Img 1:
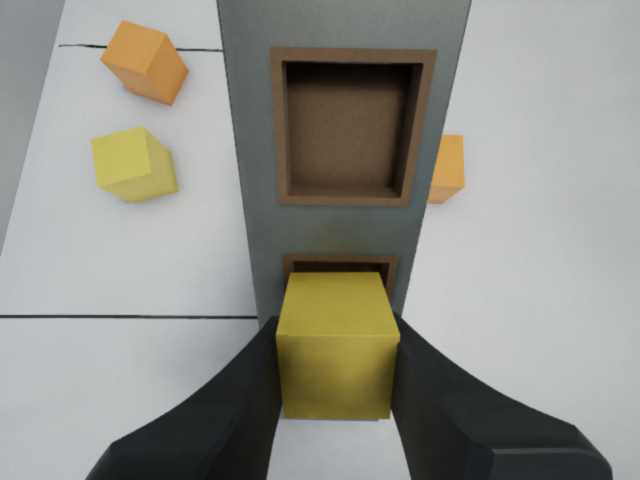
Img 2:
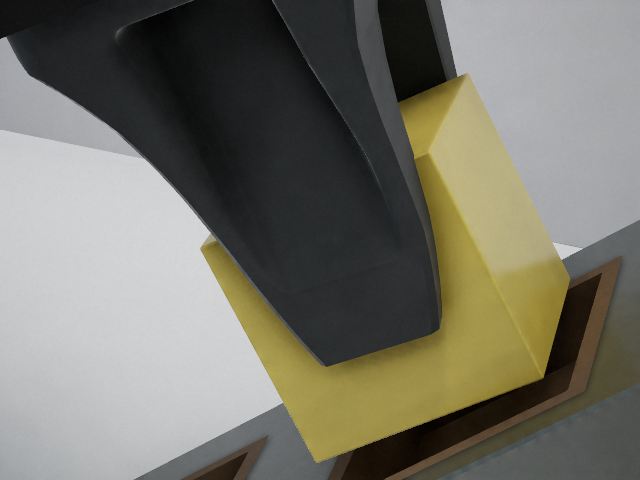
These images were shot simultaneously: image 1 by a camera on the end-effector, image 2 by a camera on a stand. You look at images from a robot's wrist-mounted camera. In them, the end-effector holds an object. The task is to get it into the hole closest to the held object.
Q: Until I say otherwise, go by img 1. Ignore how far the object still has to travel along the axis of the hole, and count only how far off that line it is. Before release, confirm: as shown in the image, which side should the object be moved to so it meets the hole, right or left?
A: Right

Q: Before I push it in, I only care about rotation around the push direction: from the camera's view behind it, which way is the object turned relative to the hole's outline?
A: Counterclockwise

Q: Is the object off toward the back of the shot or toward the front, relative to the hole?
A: Toward the back

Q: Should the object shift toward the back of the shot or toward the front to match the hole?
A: Toward the front

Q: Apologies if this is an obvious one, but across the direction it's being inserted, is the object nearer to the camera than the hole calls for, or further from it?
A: further

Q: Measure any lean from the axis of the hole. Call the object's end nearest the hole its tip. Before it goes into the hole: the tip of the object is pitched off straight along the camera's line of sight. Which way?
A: Away from the lens

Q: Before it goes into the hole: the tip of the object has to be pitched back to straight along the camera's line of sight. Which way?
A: Toward the lens

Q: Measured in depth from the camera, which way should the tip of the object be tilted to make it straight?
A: Toward the camera
